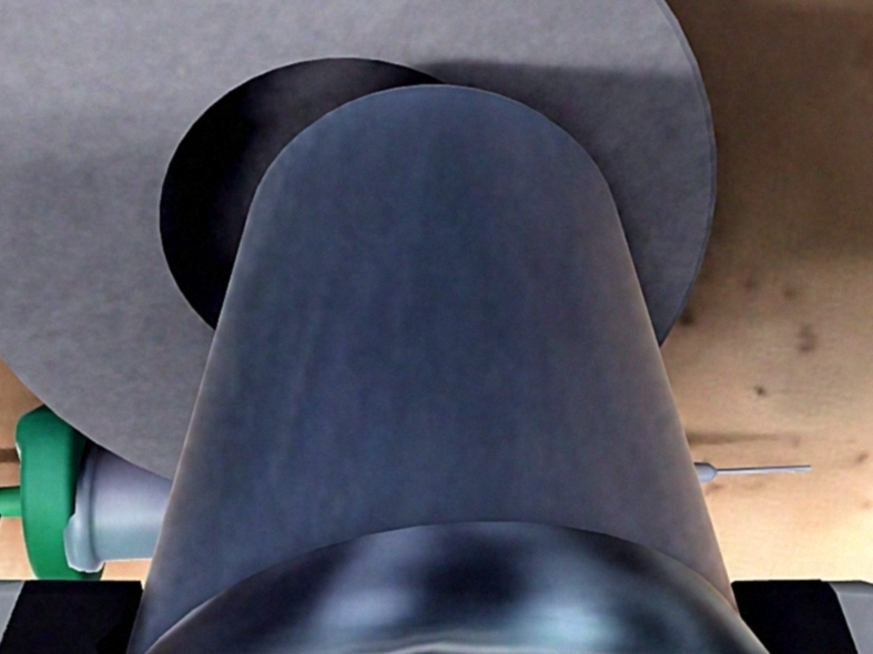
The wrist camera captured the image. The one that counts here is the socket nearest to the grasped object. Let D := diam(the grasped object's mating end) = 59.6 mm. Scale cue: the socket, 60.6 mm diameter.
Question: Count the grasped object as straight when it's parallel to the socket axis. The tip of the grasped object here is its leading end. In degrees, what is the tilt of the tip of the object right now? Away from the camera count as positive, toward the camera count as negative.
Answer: -3°

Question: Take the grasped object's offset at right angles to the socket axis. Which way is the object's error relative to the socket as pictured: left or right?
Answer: Right

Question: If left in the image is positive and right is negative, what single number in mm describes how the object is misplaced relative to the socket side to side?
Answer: -13.9 mm

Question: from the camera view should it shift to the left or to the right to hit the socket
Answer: to the left

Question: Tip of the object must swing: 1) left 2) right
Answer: 1

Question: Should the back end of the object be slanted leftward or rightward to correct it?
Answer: It should be slanted rightward.
